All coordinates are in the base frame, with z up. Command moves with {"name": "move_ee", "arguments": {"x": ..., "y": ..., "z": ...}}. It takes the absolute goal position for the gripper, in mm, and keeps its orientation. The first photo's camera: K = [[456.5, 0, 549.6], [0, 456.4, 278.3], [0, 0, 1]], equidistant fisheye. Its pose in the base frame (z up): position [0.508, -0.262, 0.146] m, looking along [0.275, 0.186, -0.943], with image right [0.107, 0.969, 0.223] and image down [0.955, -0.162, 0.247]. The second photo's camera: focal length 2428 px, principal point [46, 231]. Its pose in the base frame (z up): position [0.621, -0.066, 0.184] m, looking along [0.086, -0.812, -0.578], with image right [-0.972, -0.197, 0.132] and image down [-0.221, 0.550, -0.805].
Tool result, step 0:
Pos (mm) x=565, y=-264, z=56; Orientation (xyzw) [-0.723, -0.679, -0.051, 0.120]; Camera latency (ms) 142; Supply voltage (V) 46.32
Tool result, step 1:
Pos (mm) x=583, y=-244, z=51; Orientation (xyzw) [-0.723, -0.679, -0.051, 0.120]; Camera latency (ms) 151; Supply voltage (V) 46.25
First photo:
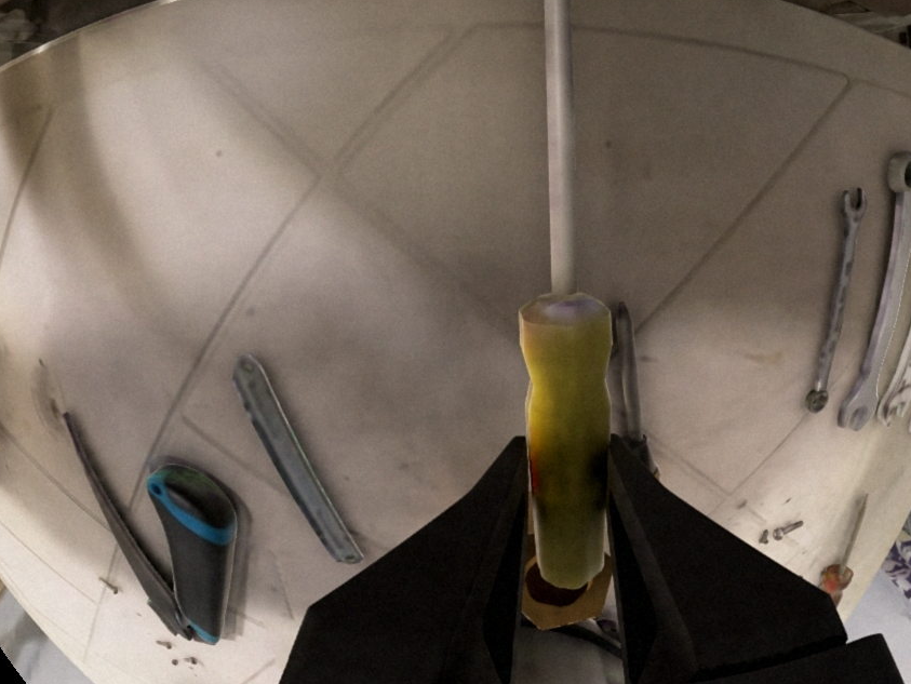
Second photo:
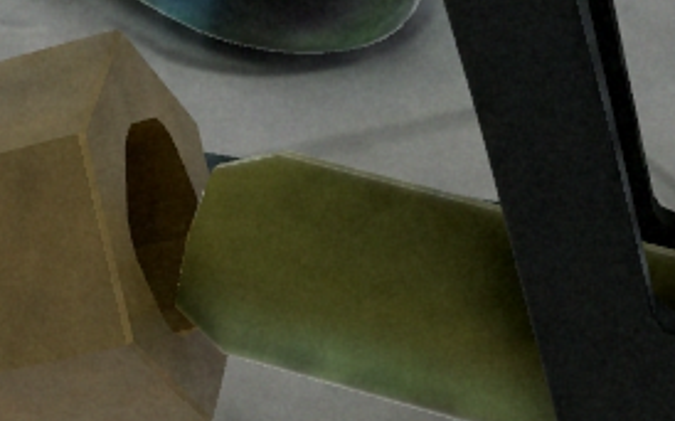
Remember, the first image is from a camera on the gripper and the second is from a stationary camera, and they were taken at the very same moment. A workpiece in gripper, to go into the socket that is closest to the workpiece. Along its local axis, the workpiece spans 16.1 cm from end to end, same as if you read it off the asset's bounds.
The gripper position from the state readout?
x=583, y=-244, z=51

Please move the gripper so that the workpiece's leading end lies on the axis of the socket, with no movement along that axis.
{"name": "move_ee", "arguments": {"x": 583, "y": -248, "z": 50}}

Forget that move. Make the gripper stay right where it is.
{"name": "move_ee", "arguments": {"x": 583, "y": -244, "z": 51}}
